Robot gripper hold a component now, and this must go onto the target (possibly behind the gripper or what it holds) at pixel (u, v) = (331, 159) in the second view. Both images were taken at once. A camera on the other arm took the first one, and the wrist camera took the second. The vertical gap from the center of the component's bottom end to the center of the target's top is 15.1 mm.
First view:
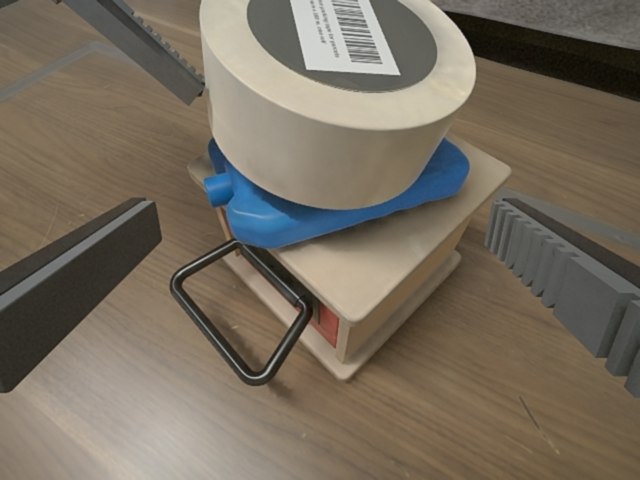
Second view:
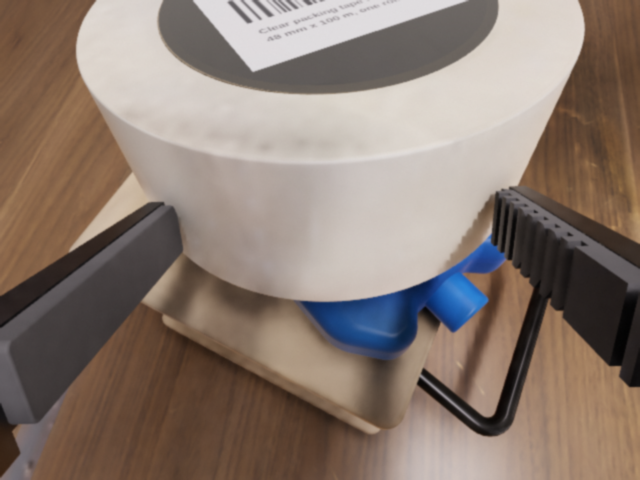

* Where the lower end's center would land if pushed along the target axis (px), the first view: (323, 140)

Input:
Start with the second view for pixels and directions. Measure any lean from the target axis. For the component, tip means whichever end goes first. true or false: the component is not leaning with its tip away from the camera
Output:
true

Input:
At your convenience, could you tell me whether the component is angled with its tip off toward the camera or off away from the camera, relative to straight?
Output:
Toward
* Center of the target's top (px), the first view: (333, 143)
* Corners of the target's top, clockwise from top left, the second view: (156, 114), (304, 25), (538, 213), (371, 362)
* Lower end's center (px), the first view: (323, 117)
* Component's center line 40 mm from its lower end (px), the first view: (340, 46)

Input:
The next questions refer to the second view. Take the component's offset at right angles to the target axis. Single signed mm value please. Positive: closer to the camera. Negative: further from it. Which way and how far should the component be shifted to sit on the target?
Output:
-6

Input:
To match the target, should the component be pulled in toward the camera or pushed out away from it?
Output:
Pushed out
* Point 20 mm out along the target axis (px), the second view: (329, 123)
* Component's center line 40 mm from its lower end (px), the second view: (326, 29)
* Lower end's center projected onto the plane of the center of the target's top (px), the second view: (331, 173)
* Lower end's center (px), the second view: (330, 147)

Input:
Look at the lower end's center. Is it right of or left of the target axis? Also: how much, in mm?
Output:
0 mm
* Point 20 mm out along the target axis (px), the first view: (335, 112)

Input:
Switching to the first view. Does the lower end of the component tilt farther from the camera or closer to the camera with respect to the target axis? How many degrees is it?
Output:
Farther, 3°

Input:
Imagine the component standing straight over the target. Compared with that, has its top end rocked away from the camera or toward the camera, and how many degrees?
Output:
Toward the camera, 3 degrees.

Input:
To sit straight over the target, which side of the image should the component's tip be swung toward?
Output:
Right
